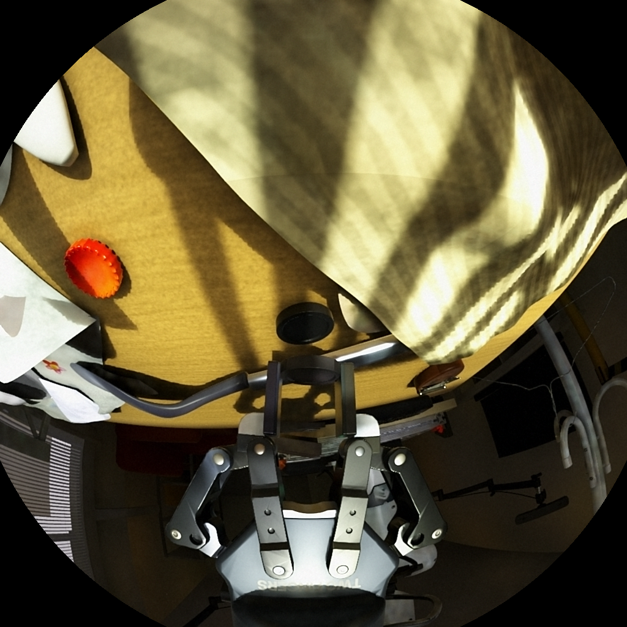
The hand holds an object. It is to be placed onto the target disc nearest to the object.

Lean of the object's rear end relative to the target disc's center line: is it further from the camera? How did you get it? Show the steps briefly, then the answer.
If it were straight, the object would be seen about 65° from end-on
It's seen about 71° from end-on
Its rear end leans 71 - 65 = 6° further from the camera, so its leading end points nearer to the camera
Answer: yes
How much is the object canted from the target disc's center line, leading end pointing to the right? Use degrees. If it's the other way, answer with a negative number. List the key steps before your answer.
Leading end at (310, 365)
10 mm back along its center line: (310, 384)
If it were straight, that would be at (313, 383)
The difference has a component of 3.5 px to the left
At about 1.97 px/mm, that's 3.5 / 1.97 = 1.8 mm
Its rear end leans asin(1.8 / 10) = 10° that way, so its leading end points to the right
Answer: +10
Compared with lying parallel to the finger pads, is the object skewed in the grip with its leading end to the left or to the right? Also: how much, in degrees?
0 degrees
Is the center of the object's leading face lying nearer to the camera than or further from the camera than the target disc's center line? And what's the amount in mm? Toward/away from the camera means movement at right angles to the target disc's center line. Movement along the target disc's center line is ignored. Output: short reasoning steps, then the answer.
Leading end at (310, 365), target disc at (305, 330)
Gap along the axis ≈ 19.0 mm
Pushed straight on, it lands at (305, 335)
Its miss has a component of 5.7 px further from the camera
Scale that way ≈ 0.97 px/mm
Offset = 5.7 / 0.97 = 5.9 mm
Answer: 5.9 mm further
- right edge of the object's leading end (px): (341, 365)
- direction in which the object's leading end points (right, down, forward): [0.01, -0.85, 0.53]
